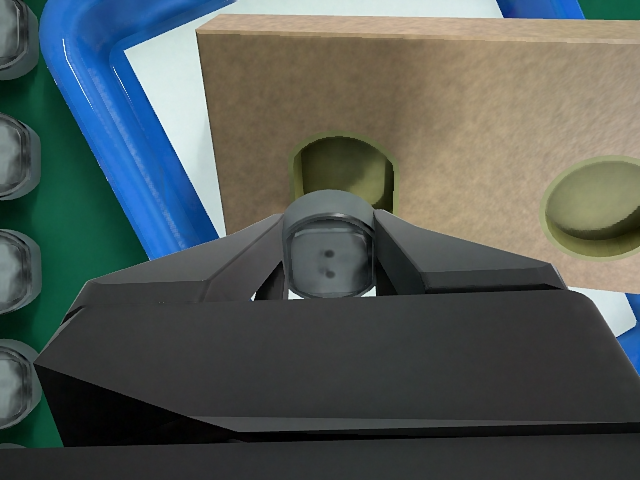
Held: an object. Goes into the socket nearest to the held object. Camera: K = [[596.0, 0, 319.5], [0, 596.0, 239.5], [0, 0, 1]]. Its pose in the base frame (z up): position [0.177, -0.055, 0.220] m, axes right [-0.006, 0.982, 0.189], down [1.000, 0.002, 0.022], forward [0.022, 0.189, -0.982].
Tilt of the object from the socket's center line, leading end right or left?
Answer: left
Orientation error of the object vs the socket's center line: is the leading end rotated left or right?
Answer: left
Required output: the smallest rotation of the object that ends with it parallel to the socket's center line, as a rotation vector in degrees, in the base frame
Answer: [11, 1, -7]
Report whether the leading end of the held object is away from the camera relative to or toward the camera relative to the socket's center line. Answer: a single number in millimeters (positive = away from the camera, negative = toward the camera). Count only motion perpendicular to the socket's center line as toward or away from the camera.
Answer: 4.8
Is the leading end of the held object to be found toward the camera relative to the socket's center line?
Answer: no
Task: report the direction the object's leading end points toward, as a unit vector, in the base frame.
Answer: [-0.54, 0.17, -0.82]
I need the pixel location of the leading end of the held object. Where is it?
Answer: (330, 233)
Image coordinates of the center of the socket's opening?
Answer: (342, 189)
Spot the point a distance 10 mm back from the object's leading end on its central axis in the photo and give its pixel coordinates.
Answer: (330, 255)
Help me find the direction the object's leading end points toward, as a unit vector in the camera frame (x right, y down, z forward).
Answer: [0.02, -0.56, 0.83]
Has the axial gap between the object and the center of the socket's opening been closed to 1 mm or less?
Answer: no
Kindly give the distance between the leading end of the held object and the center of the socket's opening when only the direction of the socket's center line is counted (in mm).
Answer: 15.3 mm
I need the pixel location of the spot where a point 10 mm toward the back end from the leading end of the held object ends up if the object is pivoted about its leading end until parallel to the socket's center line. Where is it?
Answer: (321, 254)
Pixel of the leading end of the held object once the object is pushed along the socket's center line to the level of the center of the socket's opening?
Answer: (342, 204)
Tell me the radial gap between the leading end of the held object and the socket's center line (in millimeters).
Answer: 5.0 mm
